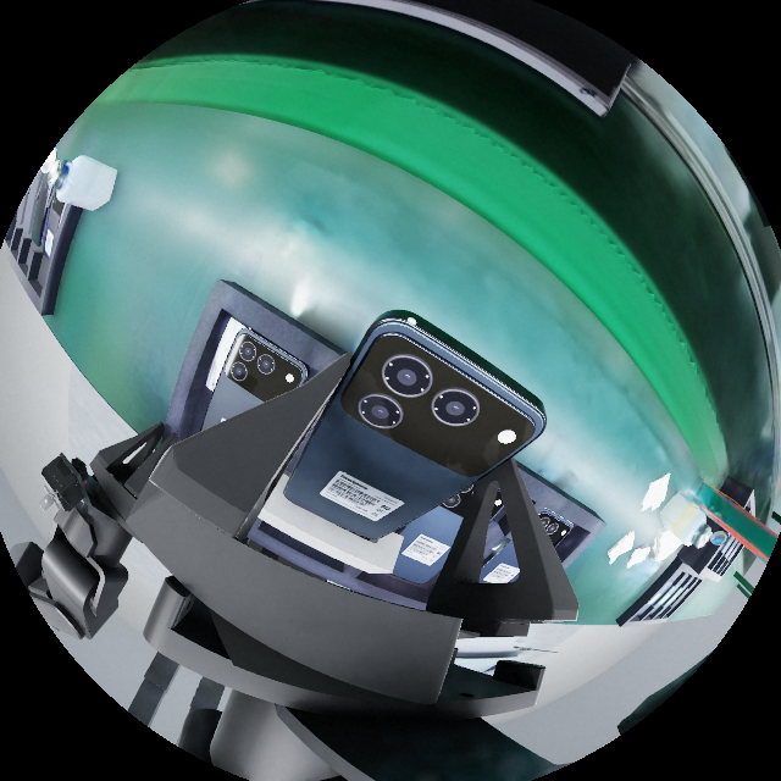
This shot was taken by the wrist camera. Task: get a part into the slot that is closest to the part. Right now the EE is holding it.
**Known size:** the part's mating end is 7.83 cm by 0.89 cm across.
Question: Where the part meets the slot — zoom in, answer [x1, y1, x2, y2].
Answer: [240, 320, 580, 660]
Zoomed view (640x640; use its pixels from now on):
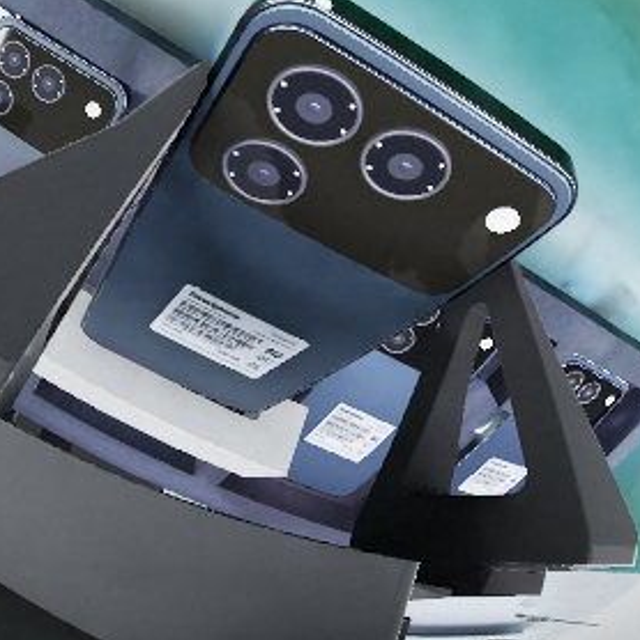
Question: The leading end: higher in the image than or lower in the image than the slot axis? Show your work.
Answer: Leading end at (170, 371), slot at (175, 368)
Gap along the axis ≈ 3.2 mm
Pushed straight in, it lands at (168, 372)
Its miss has a component of 5.6 px down in the image
Scale that way ≈ 2.4 px/mm
Offset = 5.6 / 2.4 = 2.3 mm
Final answer: lower
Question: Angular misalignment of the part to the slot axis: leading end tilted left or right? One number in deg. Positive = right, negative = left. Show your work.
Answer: Leading end at (170, 371)
50 mm back along its center line: (217, 327)
If it were straight, that would be at (214, 343)
The difference has a component of 2.5 px right
At about 3.05 px/mm, that's 2.5 / 3.05 = 0.8 mm
Its back end leans asin(0.8 / 50) = 1° that way, so its leading end points left
Final answer: -1
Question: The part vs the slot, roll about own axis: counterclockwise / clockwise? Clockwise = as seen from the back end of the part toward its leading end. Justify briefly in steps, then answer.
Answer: Across its leading end, its midline runs from (95, 333) to (243, 403)
Matched to the slot, that would run from (96, 331) to (242, 406)
So it's rolled about 2° counterclockwise
Final answer: counterclockwise
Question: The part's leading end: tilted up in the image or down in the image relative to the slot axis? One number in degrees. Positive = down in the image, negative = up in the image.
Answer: 7
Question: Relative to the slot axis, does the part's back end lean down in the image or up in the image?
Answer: up
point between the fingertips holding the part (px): (357, 177)
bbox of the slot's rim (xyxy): [77, 305, 267, 423]
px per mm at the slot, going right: 2.4
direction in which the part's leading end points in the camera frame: [-0.46, 0.63, 0.62]
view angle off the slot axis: 20°
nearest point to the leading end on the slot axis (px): (177, 366)
